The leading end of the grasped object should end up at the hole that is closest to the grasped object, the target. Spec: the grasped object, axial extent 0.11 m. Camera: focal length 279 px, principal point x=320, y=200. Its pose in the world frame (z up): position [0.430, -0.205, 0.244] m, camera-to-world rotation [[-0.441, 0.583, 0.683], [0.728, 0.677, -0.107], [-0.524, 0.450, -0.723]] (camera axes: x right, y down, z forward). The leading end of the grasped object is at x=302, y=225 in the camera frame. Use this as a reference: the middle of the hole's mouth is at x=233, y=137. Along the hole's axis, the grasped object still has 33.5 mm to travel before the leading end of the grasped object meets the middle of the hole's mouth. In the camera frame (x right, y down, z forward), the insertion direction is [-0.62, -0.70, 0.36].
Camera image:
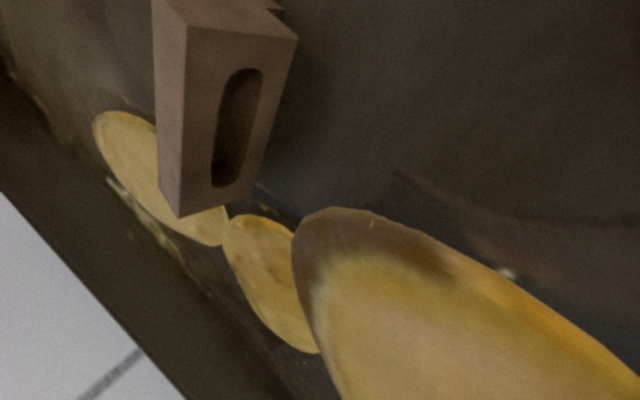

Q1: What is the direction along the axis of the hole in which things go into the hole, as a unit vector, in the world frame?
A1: [0.10, -0.96, -0.25]
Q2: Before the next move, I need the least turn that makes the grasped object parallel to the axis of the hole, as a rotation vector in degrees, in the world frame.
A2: [-3, 0, 0]
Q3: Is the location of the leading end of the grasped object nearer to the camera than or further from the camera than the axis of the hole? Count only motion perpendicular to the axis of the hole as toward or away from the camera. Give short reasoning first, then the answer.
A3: Leading end at x=302, y=225, hole at x=233, y=137
Gap along the axis ≈ 33.5 mm
Pushed straight in, it lands at x=240, y=147
Its miss has a component of 12.2 px further from the camera
Scale that way ≈ 2.19 px/mm
Offset = 12.2 / 2.19 = 5.6 mm
Answer: further
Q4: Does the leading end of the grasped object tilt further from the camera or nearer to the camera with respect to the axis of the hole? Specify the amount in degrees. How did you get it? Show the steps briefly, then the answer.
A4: If it were straight, the grasped object would be seen about 71° from end-on
It's seen about 69° from end-on
Its back end leans 71 - 69 = 2° nearer to the camera, so its leading end points further from the camera
Answer: 2 degrees further
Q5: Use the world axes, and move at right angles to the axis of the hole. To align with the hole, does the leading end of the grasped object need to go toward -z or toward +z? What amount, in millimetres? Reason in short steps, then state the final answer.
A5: Move to the right ≈ 0.4 mm, along [-0.64, 0.13, -0.76]
Move further from the camera ≈ -5.6 mm, along [0.77, 0.24, -0.60]
z: 0.4 × -0.76 + -5.6 × -0.6 = 3.1 mm
Answer: 3.1 mm +z
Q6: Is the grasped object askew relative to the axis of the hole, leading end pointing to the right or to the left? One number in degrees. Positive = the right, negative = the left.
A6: 2
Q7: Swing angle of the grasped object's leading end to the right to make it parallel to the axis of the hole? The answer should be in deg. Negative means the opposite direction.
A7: -2
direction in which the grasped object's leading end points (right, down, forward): [-0.58, -0.72, 0.38]
